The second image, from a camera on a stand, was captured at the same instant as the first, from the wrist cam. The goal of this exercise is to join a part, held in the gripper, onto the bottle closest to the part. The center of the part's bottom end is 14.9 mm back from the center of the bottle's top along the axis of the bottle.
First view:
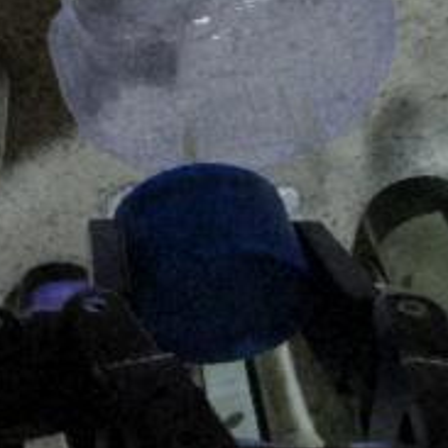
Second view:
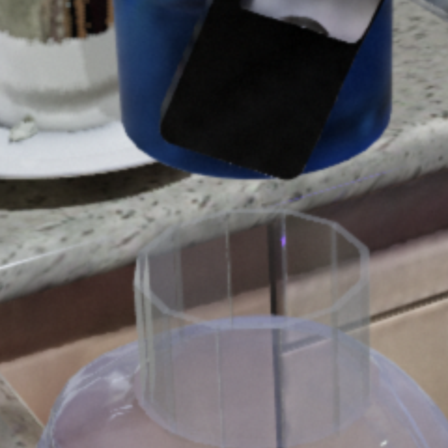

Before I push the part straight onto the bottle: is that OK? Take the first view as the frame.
Not yet. Shift the part 18 mm to the right and 8 mm further from the camera. Then guide it straight on.
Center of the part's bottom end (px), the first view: (195, 221)
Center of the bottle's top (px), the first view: (262, 183)
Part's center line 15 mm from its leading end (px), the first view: (207, 271)
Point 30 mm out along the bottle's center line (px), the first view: (291, 277)
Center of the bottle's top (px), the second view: (250, 265)
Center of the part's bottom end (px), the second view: (255, 118)
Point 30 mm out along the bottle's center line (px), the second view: (243, 87)
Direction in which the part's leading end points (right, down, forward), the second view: [0.07, 0.85, 0.52]
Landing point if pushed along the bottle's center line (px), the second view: (259, 201)
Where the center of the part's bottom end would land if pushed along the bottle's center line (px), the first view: (186, 178)
